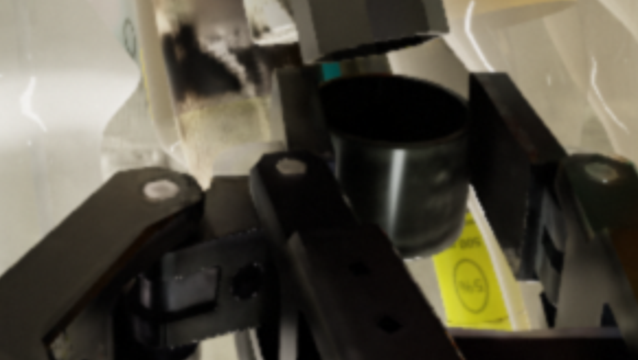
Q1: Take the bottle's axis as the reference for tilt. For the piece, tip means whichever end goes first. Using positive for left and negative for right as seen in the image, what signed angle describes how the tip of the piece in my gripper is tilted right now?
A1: -15°

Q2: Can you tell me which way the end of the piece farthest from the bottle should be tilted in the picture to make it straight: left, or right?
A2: Right

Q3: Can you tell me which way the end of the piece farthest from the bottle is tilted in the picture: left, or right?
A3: Left

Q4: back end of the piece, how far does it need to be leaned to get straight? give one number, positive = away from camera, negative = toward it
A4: -28°
